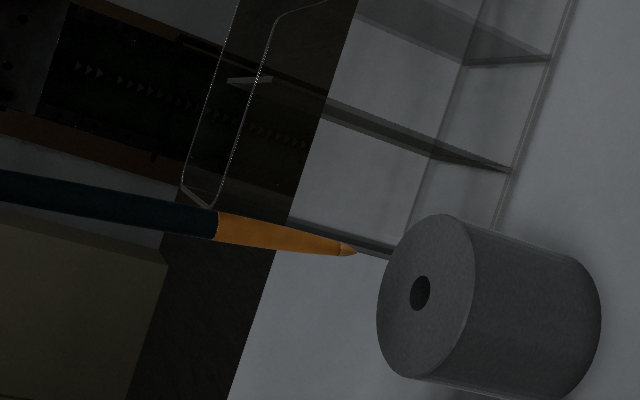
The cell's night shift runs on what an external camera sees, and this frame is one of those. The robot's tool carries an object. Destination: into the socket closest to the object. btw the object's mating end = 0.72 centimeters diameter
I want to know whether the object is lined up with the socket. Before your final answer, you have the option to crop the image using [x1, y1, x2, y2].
[250, 180, 460, 390]
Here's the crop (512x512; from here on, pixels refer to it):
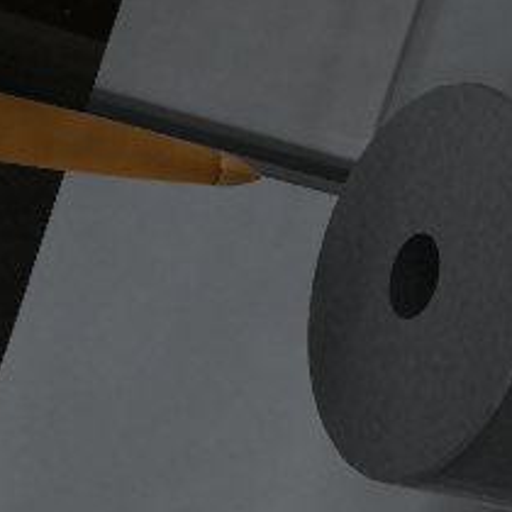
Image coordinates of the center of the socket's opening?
(413, 275)
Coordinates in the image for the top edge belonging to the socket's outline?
(425, 233)
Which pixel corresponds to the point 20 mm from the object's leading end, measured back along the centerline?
(104, 147)
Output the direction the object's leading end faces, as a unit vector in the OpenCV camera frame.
[0.88, 0.20, 0.43]
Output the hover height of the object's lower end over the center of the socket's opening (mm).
19.2 mm
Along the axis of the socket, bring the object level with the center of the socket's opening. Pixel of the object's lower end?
(402, 218)
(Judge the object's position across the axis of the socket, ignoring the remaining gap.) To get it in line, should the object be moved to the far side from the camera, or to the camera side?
To the camera side, 5.6 mm.
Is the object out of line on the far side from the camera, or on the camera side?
On the far side from the camera, 5.6 mm.
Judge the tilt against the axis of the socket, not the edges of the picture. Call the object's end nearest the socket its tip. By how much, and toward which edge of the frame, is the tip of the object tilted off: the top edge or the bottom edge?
4.9° toward the top edge
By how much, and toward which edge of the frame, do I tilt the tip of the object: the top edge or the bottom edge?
4.9° toward the bottom edge
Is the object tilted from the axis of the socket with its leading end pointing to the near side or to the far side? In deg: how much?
Far side, 3.0 deg
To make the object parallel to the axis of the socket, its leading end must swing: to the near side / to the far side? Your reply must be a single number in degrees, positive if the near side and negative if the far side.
3.0
